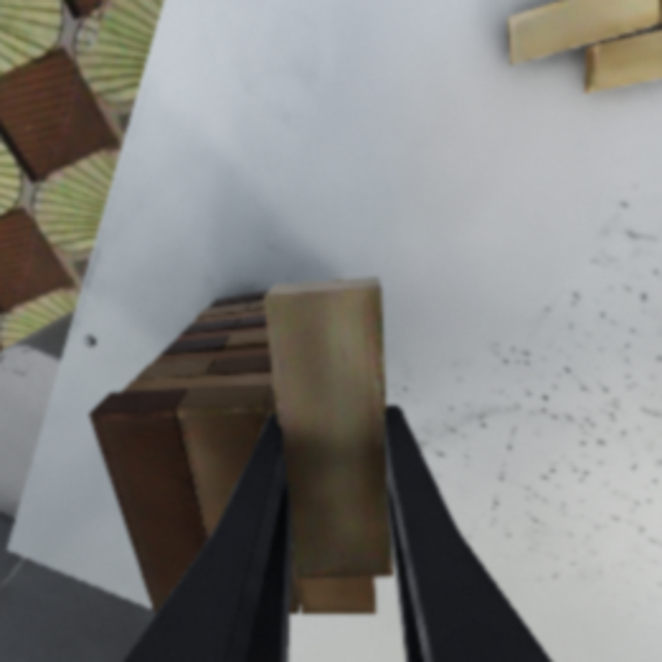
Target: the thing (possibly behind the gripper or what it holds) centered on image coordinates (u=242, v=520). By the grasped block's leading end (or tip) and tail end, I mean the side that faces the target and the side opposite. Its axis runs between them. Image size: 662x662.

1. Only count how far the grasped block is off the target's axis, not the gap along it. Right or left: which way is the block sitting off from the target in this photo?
right
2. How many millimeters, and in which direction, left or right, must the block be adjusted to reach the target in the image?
18.7 mm, left
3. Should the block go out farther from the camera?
Yes
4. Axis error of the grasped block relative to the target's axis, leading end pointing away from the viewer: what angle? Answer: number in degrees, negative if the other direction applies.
+4
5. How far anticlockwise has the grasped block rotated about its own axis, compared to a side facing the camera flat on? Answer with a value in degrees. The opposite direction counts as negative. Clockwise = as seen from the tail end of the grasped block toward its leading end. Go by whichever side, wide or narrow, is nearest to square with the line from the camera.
+7
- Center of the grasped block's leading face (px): [336, 424]
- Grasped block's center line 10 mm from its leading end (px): [335, 444]
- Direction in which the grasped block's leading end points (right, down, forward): [0.07, -0.33, 0.94]
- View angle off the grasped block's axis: 26 degrees
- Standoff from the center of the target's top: 5.4 mm
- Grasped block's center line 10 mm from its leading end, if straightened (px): [335, 447]
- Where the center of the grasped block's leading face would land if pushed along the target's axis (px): [336, 412]
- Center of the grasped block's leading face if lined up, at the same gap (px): [238, 534]
